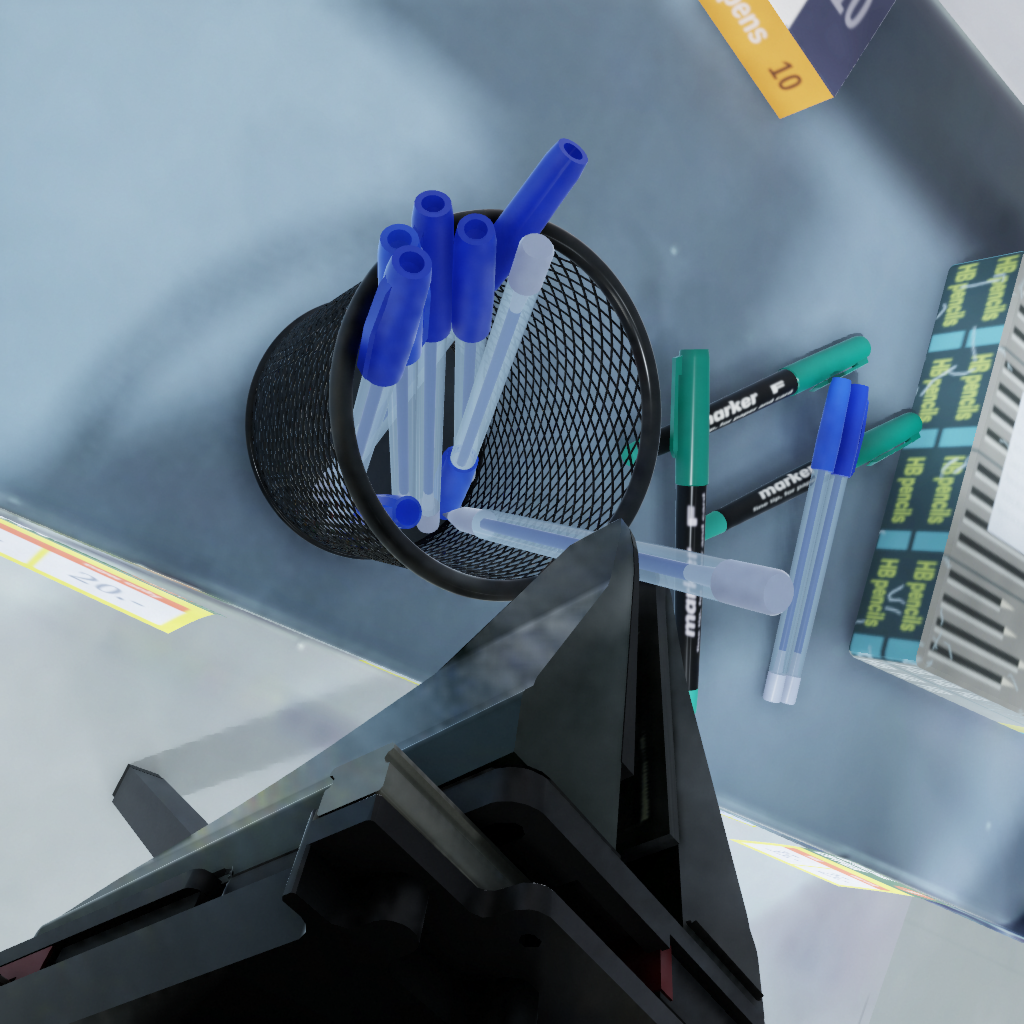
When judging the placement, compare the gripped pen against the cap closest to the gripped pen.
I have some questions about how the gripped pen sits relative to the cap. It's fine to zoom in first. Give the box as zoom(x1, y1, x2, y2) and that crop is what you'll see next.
zoom(370, 460, 520, 610)
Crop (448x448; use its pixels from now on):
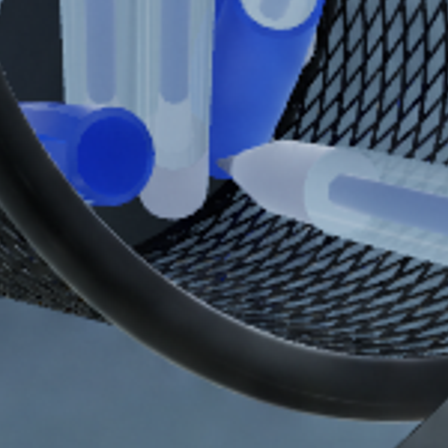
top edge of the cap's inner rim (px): (114, 115)

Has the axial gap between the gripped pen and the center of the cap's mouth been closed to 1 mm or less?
no
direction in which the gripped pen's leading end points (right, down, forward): [-0.48, -0.10, 0.87]
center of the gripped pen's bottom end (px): (219, 162)
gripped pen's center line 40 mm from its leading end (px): (430, 211)
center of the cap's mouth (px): (112, 156)
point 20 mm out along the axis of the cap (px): (215, 162)

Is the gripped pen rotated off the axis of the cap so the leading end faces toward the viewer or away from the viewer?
away

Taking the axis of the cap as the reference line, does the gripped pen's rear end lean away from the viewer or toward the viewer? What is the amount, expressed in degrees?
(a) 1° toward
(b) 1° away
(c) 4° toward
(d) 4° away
c
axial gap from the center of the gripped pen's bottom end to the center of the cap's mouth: 0.0150 m
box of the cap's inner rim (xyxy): [76, 116, 147, 196]

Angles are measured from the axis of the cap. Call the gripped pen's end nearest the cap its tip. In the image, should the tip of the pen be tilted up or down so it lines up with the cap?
down

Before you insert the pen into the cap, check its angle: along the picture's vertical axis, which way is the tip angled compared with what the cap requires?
Up
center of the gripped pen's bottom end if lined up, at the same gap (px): (188, 160)

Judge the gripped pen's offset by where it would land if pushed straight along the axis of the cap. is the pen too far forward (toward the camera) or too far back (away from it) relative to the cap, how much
too far back, 3.2 mm

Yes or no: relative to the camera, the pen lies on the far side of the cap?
Yes
